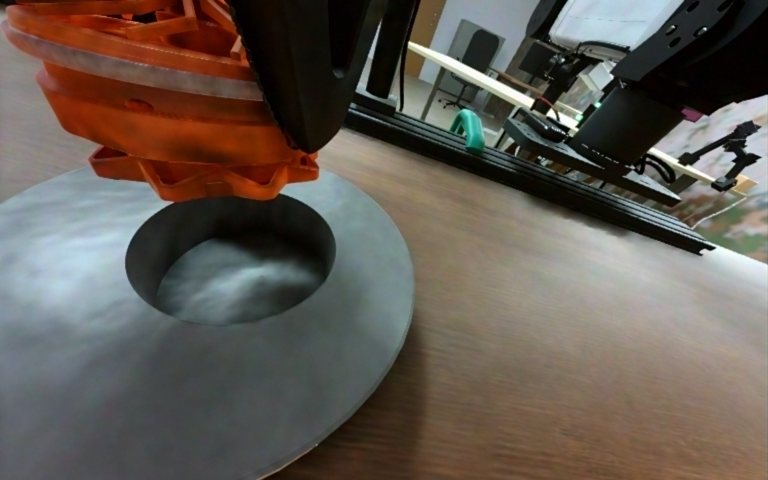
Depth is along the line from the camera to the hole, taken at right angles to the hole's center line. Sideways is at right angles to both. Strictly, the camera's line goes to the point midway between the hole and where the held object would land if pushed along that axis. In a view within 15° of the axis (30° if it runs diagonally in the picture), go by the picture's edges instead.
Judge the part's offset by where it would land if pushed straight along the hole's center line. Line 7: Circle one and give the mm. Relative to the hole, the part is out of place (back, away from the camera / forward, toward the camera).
Back, away from the camera, 13.0 mm

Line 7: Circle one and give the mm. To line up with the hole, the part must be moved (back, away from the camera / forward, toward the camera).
Forward, toward the camera, 13.0 mm

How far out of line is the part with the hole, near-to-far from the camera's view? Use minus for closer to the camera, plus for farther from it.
+13.0 mm

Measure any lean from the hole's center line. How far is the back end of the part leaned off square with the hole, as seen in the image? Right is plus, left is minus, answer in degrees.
-2°

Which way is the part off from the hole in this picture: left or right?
left

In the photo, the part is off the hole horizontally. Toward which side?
The left side

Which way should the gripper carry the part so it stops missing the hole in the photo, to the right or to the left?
It should carry it to the right.

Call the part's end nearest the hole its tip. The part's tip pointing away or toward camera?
toward

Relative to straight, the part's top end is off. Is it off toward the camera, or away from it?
away

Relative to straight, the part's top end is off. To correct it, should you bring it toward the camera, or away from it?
toward
